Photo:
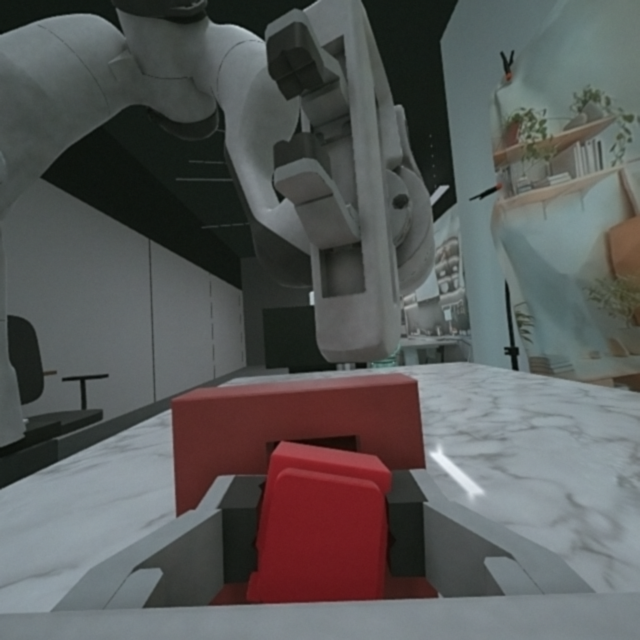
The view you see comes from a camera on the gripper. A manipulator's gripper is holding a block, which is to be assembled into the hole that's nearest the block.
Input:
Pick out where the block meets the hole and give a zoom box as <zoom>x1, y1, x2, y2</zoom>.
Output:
<zoom>200, 370, 440, 610</zoom>
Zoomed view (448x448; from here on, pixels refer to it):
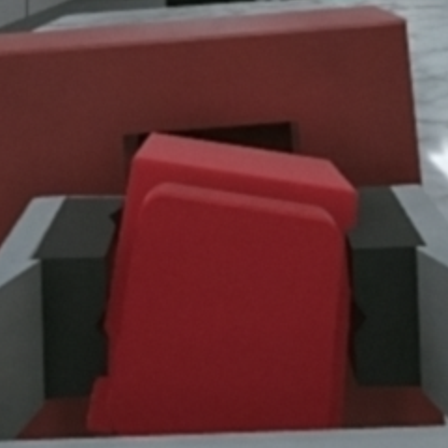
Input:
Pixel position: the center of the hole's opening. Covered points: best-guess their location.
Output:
x=217, y=218
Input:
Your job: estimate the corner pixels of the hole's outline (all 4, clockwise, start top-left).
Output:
x=122, y=134, x=298, y=120, x=313, y=304, x=134, y=319
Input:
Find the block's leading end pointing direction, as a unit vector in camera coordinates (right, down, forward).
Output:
[-0.01, 0.25, 0.97]
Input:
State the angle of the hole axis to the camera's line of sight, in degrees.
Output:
28
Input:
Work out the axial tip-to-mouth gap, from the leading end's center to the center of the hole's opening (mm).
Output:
7.0
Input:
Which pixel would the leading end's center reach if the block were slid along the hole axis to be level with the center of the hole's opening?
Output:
x=226, y=224
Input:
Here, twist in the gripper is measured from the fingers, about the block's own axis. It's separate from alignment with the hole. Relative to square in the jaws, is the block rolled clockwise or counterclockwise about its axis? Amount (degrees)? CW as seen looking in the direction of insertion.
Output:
10° clockwise
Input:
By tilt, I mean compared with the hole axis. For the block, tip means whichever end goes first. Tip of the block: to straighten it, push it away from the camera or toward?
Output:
Toward
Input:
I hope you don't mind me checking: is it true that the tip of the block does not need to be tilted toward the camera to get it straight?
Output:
No
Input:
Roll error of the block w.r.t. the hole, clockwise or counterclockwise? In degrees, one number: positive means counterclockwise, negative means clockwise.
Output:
-13
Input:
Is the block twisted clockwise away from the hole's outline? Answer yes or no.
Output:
Yes
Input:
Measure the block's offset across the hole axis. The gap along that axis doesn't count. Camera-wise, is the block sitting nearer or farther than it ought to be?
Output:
farther
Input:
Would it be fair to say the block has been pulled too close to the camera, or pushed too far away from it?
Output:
pushed
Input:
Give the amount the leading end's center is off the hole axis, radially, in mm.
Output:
2.0
